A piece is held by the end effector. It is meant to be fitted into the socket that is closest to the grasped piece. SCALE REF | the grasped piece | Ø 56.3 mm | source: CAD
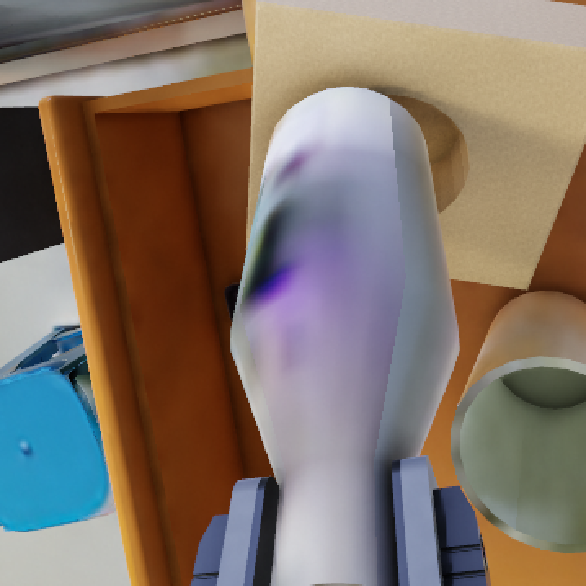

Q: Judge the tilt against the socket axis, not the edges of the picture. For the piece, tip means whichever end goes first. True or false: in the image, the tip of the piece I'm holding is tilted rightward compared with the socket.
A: False

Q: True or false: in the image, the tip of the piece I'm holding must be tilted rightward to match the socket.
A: True

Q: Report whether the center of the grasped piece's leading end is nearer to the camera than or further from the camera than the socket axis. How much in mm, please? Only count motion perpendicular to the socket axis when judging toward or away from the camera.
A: 9 mm nearer

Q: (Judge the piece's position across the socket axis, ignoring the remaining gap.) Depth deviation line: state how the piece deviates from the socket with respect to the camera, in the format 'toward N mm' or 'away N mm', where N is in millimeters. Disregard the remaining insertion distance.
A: toward 9 mm

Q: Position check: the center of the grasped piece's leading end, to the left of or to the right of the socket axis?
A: left
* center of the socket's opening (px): (389, 165)
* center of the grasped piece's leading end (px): (347, 148)
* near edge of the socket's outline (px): (396, 94)
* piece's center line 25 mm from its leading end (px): (347, 188)
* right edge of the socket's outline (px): (468, 172)
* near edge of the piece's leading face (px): (352, 85)
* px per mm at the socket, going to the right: 2.6
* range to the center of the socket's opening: 24.5 cm
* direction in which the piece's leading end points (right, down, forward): [0.02, -0.57, 0.82]
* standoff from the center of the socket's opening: 5 mm
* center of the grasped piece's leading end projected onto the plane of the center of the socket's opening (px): (348, 140)
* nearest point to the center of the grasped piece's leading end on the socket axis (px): (388, 173)
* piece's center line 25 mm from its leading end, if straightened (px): (342, 188)
